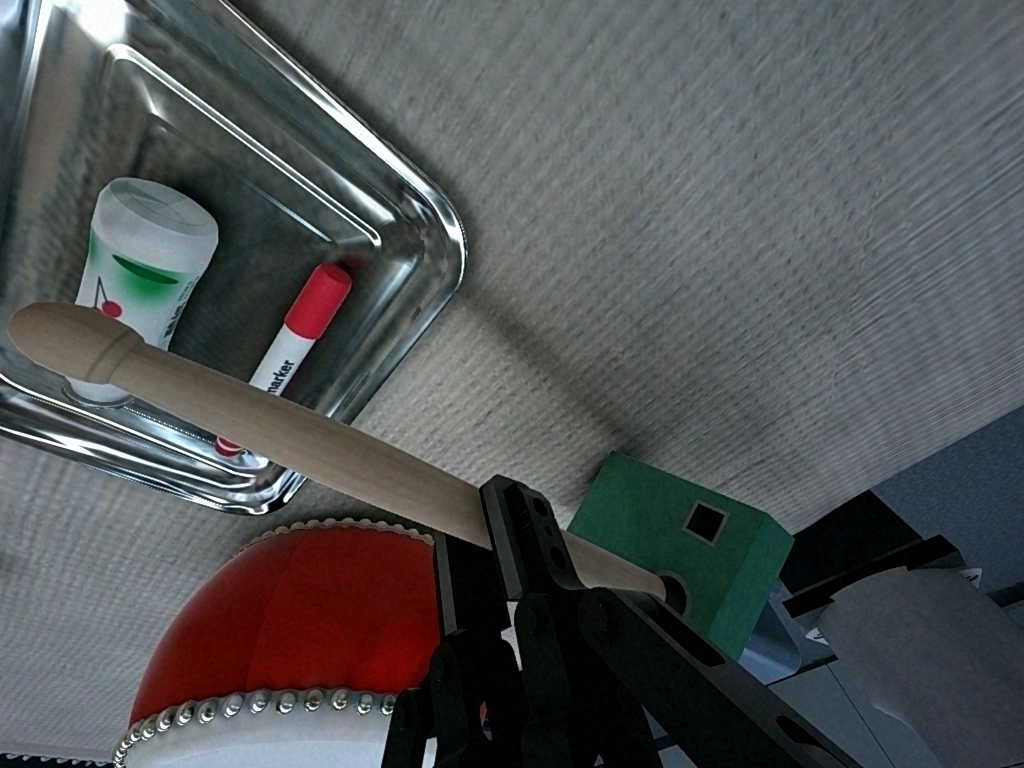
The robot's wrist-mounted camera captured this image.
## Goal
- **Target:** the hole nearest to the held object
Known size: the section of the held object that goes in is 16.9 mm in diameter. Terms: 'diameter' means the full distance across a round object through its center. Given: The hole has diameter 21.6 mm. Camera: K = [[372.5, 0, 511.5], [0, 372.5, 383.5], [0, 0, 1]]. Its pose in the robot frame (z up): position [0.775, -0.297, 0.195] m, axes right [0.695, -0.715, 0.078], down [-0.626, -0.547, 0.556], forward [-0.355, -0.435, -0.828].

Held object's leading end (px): (651, 592)
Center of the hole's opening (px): (665, 598)
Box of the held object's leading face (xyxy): [636, 574, 667, 610]
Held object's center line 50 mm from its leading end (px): (595, 568)
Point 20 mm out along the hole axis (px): (643, 586)
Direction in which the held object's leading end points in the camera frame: [0.69, 0.51, 0.52]
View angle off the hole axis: 31 degrees

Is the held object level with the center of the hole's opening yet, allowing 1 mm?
No
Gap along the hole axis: 7.3 mm
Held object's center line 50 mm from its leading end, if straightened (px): (590, 558)
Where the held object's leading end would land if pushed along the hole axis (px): (659, 596)
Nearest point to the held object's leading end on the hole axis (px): (657, 593)

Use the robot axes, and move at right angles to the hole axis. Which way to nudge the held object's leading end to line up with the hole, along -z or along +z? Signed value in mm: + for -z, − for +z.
-1.9

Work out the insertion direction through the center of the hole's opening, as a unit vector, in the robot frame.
[0.00, -1.00, 0.00]

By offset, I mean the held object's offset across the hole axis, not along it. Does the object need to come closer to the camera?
Yes.

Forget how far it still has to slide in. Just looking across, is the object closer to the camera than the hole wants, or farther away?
farther away

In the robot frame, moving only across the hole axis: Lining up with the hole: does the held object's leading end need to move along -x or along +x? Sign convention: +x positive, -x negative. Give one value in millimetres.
2.9

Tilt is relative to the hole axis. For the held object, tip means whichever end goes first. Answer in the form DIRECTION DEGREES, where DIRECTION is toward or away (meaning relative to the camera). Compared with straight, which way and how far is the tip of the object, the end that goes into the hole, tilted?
away 5

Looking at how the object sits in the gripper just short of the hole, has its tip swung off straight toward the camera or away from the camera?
Its tip has swung 5° away from the camera.

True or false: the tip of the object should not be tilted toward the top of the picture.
True
